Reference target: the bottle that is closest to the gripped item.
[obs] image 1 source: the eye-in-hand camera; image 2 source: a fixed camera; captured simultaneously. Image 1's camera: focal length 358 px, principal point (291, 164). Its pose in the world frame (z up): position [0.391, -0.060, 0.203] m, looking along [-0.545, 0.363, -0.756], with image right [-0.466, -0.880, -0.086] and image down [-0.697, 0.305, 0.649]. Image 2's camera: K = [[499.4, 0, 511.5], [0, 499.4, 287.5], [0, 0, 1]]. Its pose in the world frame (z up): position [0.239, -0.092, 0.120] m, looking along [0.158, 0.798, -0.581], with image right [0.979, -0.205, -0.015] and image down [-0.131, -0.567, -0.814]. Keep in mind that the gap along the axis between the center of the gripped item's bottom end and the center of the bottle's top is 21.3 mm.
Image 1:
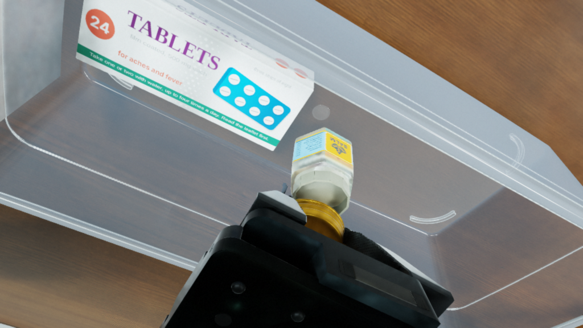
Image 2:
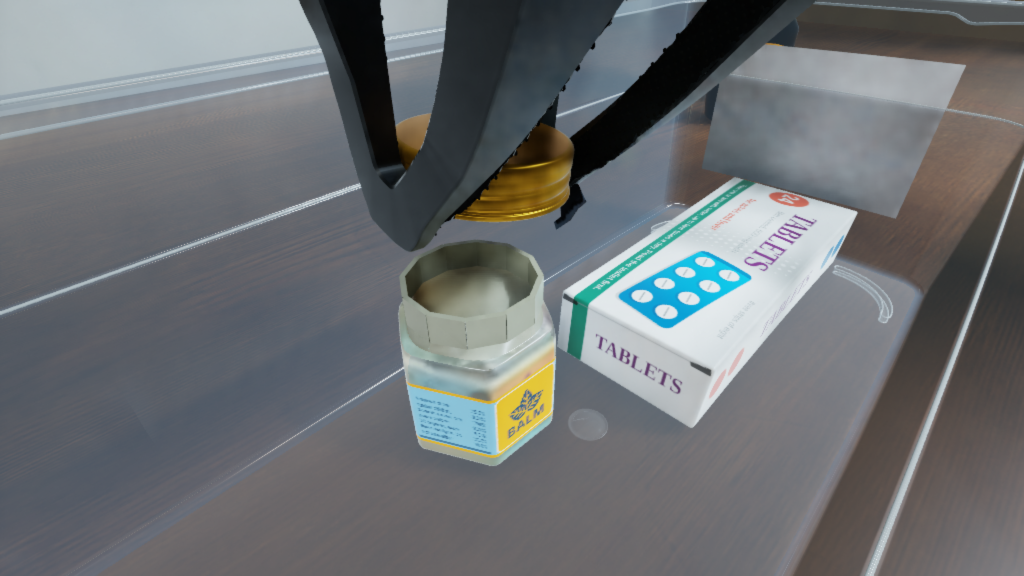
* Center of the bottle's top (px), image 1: (320, 200)
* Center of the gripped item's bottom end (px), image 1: (307, 226)
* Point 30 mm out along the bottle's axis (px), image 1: (319, 241)
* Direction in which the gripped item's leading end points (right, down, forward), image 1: [0.15, -0.58, 0.80]
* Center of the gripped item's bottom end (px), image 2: (480, 183)
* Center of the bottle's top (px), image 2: (471, 275)
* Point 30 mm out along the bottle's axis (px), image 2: (462, 157)
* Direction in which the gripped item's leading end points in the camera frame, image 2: [-0.09, 0.83, 0.54]
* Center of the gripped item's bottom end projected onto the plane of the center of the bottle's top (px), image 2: (485, 261)
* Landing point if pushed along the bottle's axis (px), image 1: (309, 198)
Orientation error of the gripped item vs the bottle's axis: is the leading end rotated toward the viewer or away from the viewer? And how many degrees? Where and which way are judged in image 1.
5 deg away
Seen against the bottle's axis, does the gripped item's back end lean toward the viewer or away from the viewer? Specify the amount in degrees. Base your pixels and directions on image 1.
5 deg toward
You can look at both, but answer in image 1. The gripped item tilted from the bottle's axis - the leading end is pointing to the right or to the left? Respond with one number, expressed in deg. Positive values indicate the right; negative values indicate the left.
+4
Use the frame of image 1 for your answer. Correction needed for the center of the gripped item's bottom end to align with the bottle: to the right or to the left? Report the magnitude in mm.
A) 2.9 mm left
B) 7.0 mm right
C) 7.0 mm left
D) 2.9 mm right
B
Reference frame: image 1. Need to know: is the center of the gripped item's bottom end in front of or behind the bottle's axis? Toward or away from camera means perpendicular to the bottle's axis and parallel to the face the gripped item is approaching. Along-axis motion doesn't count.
In front
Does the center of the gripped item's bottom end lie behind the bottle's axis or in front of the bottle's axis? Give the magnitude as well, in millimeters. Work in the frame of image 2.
6.0 mm behind
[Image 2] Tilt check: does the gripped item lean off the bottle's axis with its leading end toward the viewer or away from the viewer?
Toward
